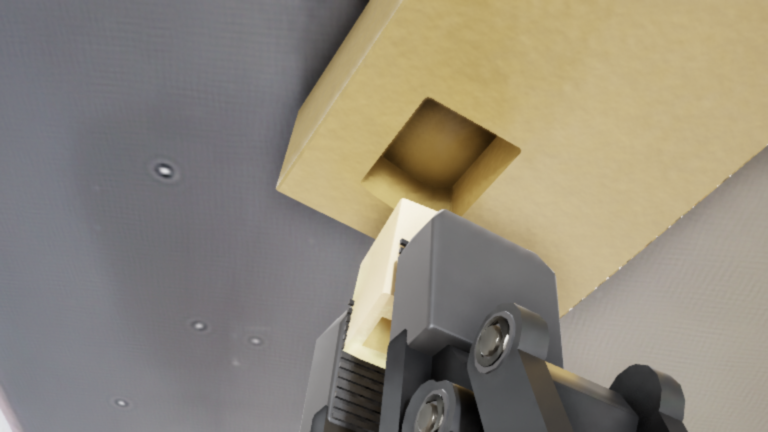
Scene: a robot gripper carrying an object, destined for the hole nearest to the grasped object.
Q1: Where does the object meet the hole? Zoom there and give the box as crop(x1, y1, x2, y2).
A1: crop(270, 20, 650, 400)
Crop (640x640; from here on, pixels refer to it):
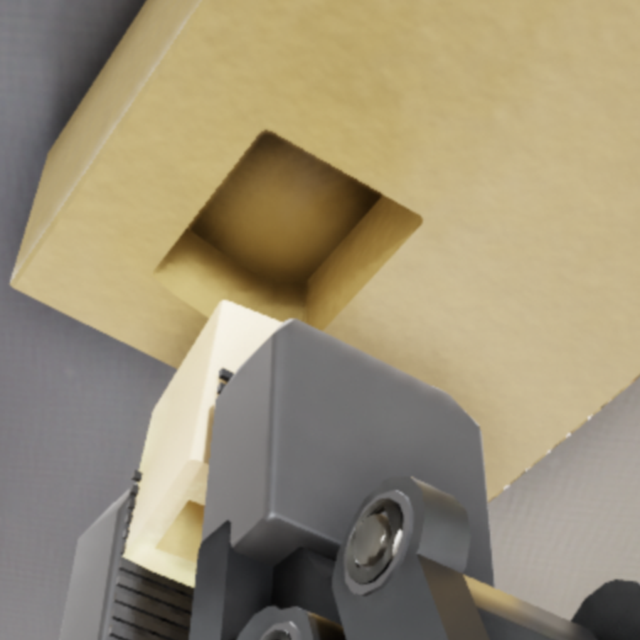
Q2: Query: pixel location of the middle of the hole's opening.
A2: [279, 254]
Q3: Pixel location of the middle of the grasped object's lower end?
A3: [257, 389]
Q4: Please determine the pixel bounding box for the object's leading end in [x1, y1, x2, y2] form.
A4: [148, 298, 375, 470]
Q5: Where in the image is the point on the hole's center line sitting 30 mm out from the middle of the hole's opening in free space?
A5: [260, 540]
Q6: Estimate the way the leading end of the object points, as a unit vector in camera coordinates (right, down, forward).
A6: [0.15, -0.71, 0.69]
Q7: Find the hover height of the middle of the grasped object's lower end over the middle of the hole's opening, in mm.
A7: 7.1 mm
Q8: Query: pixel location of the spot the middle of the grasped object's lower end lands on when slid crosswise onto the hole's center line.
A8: [275, 310]
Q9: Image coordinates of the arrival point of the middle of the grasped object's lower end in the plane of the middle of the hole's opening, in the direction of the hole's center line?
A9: [261, 332]
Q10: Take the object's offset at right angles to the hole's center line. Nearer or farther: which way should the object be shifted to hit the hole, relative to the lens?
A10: Nearer
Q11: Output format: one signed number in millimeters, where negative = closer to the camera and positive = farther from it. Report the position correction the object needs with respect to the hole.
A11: -8.6
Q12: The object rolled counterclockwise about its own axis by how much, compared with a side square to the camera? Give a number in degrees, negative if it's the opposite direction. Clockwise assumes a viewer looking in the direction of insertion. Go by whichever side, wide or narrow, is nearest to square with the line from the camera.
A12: -18
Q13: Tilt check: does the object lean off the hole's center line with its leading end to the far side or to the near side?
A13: near side
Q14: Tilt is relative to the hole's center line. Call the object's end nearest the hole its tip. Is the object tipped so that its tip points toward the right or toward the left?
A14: Its tip points toward the right.
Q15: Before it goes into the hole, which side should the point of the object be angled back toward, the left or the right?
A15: It should be angled back toward the left.
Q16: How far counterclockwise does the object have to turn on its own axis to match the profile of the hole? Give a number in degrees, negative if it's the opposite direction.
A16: -8
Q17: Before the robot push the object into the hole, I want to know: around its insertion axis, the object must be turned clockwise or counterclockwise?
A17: Clockwise
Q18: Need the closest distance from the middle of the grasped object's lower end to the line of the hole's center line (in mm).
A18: 8.7 mm
